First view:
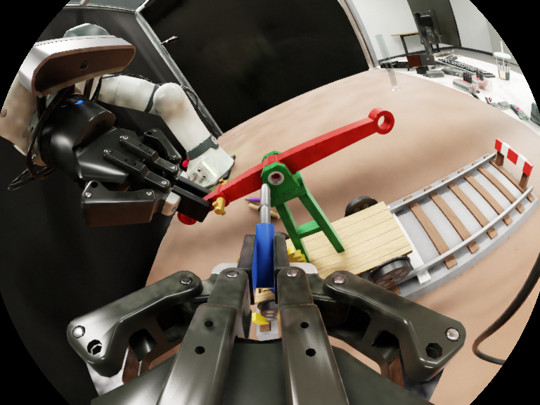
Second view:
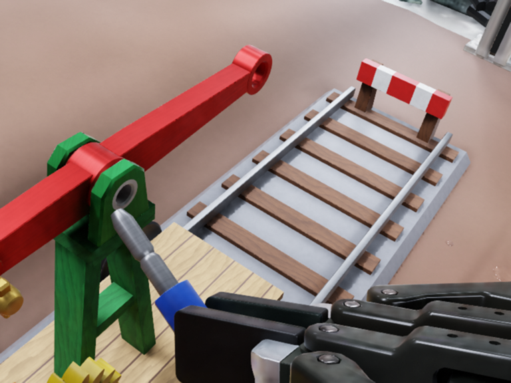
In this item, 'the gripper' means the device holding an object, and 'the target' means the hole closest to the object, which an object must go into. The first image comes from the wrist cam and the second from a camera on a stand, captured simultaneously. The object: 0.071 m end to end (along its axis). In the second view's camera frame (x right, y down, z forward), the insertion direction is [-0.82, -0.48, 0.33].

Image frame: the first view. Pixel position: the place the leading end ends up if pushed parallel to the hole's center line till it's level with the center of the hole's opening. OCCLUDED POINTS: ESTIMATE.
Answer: [265, 181]
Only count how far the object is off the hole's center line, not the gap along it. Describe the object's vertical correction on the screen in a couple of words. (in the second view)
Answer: Move it up
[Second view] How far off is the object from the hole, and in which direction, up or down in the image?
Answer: 6.3 mm down
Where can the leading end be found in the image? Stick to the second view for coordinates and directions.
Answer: [116, 212]
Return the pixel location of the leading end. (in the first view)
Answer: [265, 185]
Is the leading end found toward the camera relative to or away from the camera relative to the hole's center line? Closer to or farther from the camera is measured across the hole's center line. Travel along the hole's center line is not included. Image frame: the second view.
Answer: Toward
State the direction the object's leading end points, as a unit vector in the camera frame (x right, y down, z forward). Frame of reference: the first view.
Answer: [-0.01, -0.89, 0.46]
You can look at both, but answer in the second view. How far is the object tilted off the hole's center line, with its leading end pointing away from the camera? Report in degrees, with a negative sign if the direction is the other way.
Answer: -10
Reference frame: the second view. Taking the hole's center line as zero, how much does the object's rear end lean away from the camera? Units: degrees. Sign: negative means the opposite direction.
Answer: 10
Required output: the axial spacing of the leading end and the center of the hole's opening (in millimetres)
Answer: 4.6 mm
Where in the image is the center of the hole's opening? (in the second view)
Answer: [124, 194]
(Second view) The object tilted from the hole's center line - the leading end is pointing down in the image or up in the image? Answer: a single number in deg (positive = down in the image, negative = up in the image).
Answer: -21
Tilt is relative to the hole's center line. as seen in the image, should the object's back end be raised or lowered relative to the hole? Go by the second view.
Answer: it should be raised.
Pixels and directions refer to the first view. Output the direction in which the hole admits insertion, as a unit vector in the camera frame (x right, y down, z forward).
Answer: [-0.03, -0.63, 0.77]
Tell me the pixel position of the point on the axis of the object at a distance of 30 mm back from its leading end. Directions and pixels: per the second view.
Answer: [168, 287]
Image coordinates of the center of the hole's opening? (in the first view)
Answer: [275, 178]
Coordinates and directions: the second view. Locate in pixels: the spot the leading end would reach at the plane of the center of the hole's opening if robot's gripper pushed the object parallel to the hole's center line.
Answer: [106, 205]
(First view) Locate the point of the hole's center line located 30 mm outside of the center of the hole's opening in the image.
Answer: [278, 204]
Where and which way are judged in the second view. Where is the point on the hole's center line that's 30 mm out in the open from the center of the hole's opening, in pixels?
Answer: [194, 239]
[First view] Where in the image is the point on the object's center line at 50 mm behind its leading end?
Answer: [265, 254]
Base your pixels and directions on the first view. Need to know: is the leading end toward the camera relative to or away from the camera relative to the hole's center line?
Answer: Away
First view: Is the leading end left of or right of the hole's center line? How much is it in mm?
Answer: Left, 8.2 mm
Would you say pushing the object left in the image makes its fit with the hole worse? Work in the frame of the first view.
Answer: Yes
